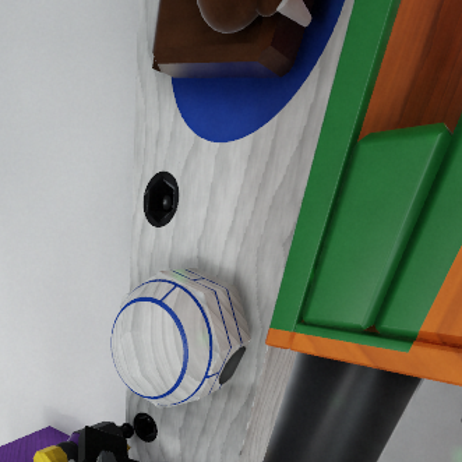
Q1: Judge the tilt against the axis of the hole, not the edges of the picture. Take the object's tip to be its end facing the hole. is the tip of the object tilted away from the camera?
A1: yes

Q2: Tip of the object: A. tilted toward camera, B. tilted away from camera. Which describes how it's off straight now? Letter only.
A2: B

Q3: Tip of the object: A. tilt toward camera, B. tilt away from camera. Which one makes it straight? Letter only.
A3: A

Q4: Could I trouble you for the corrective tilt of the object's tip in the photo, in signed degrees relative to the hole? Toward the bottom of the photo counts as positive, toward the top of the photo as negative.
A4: -3°

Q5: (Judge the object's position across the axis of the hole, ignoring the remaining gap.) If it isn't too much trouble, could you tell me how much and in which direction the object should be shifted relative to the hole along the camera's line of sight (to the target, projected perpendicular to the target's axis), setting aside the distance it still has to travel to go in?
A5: 8 mm toward the camera

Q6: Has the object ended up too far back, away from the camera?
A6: Yes
